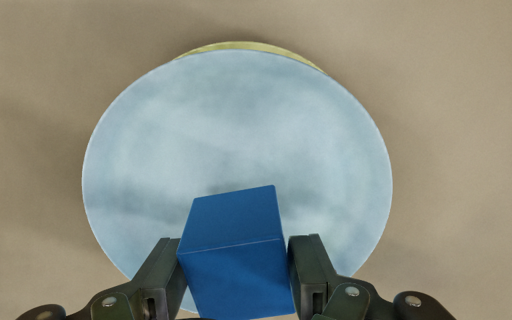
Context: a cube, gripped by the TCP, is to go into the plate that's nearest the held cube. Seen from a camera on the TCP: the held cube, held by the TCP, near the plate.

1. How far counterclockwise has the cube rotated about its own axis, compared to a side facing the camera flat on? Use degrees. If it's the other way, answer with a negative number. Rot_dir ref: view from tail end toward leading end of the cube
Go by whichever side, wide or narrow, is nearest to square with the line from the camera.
13

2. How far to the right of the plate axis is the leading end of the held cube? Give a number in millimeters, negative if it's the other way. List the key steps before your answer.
Leading end at (241, 224), plate at (239, 210)
Gap along the axis ≈ 1.4 mm
Pushed straight in, it lands at (241, 222)
Its miss has a component of 3.3 px right
Scale that way ≈ 1.62 px/mm
Offset = 3.3 / 1.62 = 2.0 mm
=> 2.0

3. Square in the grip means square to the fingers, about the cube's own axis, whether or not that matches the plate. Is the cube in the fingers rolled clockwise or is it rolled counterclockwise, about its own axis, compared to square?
counterclockwise

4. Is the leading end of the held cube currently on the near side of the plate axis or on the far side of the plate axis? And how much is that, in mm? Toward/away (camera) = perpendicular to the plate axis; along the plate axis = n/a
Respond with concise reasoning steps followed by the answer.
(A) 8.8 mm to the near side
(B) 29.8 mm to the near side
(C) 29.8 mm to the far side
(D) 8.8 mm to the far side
Leading end at (241, 224), plate at (239, 210)
Gap along the axis ≈ 1.4 mm
Pushed straight in, it lands at (241, 222)
Its miss has a component of 11.9 px to the far side
Scale that way ≈ 1.36 px/mm
Offset = 11.9 / 1.36 = 8.8 mm
=> D

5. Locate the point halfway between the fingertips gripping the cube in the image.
(240, 248)

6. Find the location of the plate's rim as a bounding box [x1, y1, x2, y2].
[85, 53, 388, 316]

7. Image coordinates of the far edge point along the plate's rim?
(233, 316)

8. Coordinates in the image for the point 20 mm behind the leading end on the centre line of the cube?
(241, 245)

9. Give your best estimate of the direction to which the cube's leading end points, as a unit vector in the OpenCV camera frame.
[-0.02, -0.41, 0.91]

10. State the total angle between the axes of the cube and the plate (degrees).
1
